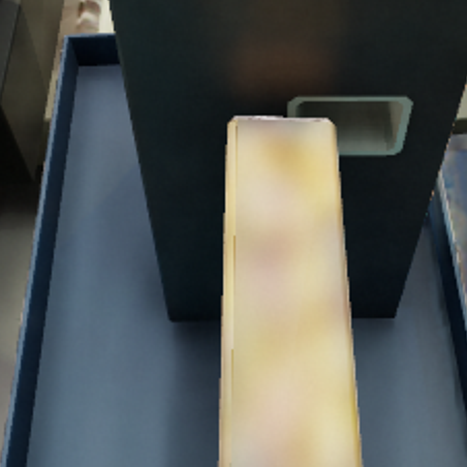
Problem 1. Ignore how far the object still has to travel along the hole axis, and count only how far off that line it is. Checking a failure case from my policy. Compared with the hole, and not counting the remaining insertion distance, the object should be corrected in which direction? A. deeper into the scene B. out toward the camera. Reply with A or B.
A
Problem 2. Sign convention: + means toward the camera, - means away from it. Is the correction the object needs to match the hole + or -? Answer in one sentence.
The correction is -.
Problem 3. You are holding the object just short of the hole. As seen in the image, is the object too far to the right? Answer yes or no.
No
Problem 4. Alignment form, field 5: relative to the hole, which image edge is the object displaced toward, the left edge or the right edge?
Left edge
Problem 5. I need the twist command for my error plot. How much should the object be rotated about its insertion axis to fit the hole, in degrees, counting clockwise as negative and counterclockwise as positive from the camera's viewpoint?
3°
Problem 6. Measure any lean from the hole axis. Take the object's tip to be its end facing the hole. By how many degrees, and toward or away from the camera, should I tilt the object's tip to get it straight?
7 degrees, away from the camera.
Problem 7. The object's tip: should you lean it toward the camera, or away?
away
